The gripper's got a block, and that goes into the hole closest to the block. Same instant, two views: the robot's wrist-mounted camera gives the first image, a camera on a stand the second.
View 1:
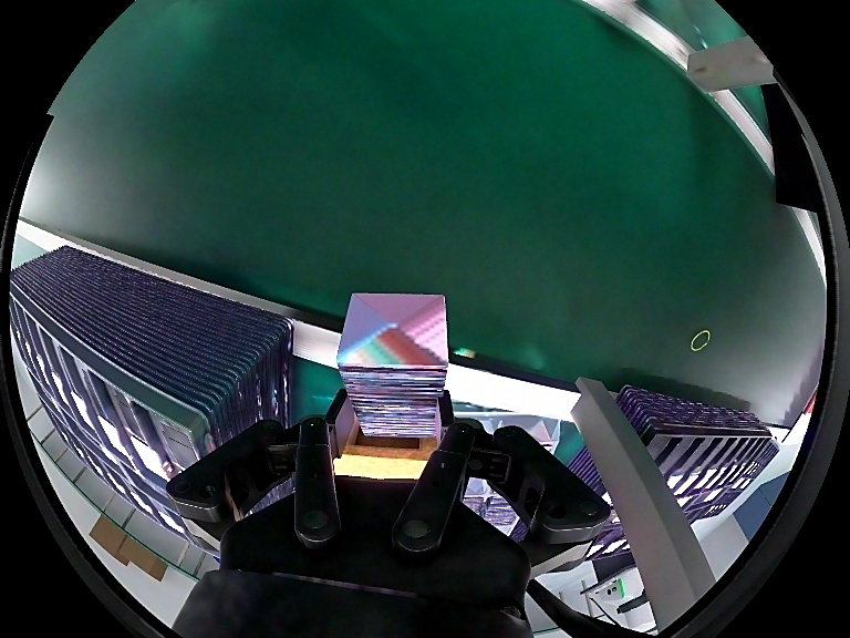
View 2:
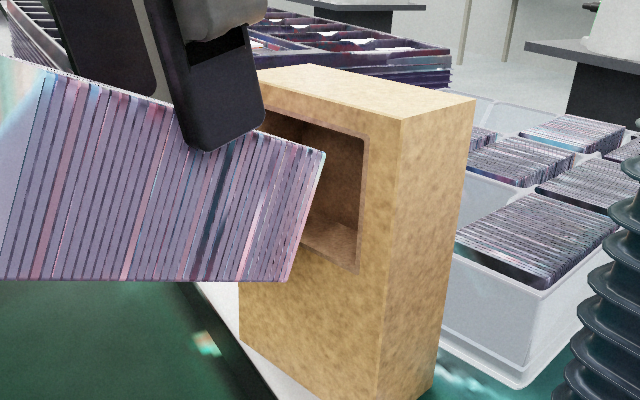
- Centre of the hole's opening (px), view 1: (385, 424)
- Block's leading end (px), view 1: (400, 408)
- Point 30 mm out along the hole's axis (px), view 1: (383, 392)
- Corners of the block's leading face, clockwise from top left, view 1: (369, 380), (434, 382), (435, 437), (363, 435)
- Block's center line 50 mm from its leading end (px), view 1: (397, 370)
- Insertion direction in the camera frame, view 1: [-0.03, 0.91, 0.41]
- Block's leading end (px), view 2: (258, 197)
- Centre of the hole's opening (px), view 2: (305, 185)
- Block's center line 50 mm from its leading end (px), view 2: (130, 175)
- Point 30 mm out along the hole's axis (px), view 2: (236, 208)
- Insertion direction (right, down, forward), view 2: [0.70, -0.26, 0.67]
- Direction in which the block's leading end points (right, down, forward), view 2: [0.63, 0.12, 0.77]
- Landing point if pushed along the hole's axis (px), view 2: (283, 188)
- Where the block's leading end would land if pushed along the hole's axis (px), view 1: (401, 420)

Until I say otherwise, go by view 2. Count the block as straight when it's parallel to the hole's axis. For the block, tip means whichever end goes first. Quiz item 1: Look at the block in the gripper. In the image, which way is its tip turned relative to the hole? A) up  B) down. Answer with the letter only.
B

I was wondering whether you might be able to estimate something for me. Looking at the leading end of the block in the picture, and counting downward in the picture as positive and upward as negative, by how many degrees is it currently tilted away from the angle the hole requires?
+20°

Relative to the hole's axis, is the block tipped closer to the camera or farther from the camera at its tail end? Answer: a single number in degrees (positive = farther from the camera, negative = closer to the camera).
-11

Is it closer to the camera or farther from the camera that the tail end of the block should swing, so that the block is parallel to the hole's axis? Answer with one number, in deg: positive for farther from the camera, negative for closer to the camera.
11

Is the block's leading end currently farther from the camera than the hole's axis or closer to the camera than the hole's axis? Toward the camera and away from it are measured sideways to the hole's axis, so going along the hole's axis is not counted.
Farther

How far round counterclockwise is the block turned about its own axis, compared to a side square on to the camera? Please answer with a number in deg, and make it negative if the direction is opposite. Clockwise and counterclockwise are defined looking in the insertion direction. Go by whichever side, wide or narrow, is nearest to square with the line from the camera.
-10

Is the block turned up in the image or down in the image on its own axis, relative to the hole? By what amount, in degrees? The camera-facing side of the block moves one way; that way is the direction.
Up, 1°

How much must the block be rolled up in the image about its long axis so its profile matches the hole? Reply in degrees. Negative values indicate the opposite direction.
-1

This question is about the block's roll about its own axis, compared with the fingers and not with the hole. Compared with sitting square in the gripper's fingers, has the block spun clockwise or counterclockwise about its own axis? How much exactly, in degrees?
0°

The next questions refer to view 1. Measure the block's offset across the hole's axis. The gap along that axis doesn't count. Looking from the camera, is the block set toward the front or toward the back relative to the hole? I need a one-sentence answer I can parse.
It is set toward the back.

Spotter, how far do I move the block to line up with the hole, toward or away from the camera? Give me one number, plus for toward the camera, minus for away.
+3.4 mm

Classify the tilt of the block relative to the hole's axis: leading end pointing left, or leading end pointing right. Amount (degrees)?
Right, 2°

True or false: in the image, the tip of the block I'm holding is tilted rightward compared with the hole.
True
